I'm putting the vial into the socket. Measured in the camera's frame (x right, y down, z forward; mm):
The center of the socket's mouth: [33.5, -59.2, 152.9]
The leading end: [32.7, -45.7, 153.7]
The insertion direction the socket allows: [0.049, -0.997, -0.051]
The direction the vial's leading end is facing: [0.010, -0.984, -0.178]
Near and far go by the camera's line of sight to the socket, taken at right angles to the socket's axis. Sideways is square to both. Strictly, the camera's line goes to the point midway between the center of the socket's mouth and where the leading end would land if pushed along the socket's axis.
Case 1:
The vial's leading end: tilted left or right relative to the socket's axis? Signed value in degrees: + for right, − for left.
-1

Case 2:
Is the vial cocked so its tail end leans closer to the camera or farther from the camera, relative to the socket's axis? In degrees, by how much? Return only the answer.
8 degrees farther

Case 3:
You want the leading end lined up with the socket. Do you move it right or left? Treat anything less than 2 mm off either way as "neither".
neither
